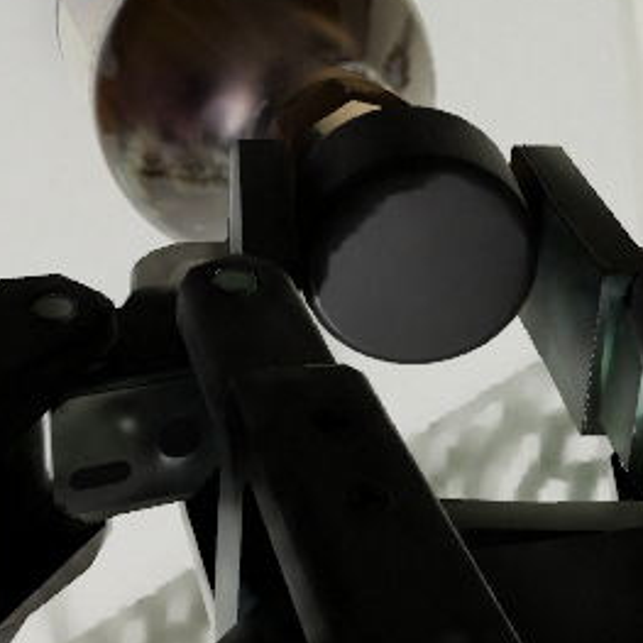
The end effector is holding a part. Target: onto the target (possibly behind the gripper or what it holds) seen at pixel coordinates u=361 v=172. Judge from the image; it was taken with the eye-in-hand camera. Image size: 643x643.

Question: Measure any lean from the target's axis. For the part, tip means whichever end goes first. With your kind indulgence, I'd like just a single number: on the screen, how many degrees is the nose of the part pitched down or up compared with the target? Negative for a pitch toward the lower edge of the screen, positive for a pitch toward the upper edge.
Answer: +12°
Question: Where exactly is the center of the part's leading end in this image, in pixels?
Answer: [401, 207]
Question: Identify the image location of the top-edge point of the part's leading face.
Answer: [407, 103]
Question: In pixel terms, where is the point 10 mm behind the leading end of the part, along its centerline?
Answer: [413, 246]
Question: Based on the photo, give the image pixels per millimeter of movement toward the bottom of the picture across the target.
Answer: 6.4
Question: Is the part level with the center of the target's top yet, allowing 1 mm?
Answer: no
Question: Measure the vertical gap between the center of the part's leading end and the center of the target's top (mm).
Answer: 17.9
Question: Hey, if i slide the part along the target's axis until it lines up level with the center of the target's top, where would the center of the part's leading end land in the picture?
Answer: [360, 171]
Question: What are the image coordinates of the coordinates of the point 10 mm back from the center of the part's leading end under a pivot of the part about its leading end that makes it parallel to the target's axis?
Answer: [428, 230]
